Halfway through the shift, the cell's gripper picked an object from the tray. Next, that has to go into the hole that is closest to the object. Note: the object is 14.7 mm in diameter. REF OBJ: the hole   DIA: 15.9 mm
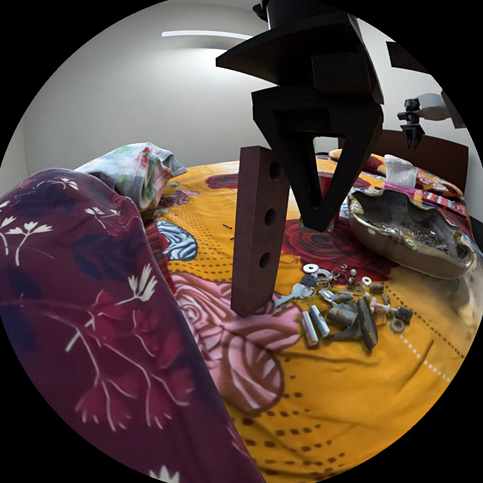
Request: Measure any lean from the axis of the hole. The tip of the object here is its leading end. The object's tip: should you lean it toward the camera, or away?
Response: toward
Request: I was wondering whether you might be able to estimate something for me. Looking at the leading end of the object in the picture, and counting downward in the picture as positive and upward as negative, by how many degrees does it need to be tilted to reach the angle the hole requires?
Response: -14°
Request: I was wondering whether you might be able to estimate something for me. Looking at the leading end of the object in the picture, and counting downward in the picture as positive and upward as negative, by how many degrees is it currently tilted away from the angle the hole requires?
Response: +14°
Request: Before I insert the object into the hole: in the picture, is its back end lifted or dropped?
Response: Lifted
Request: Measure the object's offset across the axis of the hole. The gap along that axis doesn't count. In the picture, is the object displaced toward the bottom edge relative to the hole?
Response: No
